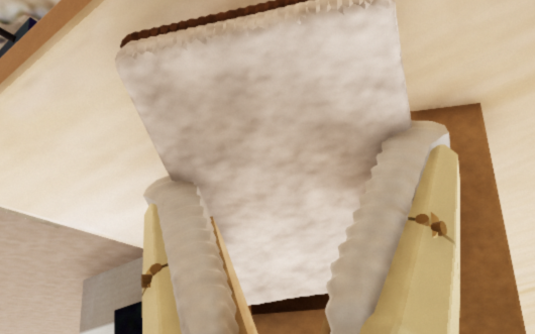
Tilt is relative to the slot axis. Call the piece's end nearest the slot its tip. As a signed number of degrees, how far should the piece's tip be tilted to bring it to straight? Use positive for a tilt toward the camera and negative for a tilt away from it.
-22.1°
